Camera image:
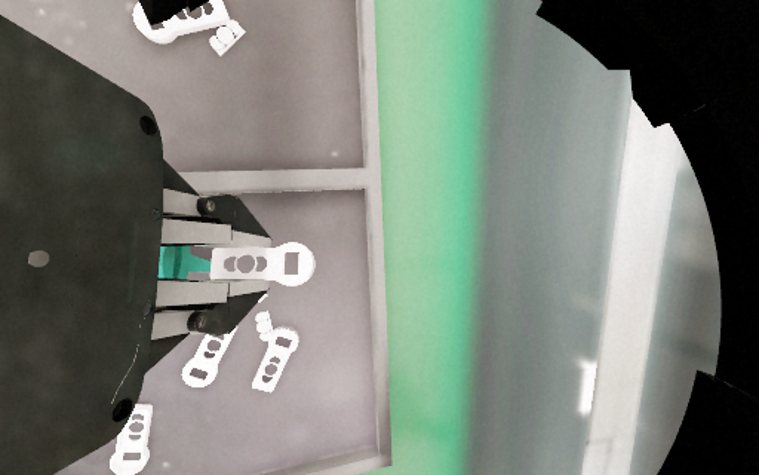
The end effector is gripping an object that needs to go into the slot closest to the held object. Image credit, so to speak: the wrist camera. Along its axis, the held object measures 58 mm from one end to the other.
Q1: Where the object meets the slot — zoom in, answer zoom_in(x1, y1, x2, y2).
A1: zoom_in(140, 160, 330, 350)
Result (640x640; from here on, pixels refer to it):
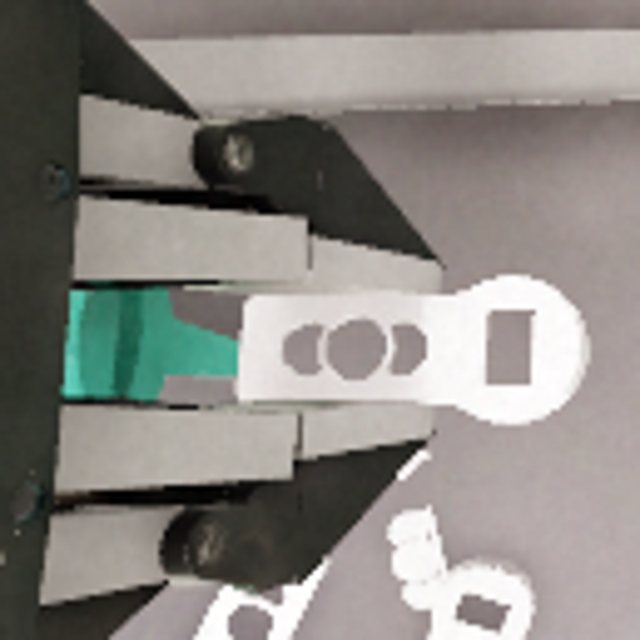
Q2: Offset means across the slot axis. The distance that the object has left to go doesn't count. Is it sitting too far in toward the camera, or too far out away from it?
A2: Too far in toward the camera
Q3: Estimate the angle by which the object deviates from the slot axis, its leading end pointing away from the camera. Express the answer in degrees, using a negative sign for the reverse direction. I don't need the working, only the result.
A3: +13
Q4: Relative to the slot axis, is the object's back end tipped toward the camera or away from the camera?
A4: toward
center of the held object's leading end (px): [252, 350]
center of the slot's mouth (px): [129, 337]
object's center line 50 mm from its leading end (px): [539, 350]
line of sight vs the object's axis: 59 deg
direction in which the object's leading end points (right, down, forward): [-1.00, 0.00, 0.02]
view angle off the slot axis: 66 deg
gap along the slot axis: 21 mm
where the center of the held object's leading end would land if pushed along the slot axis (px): [118, 350]
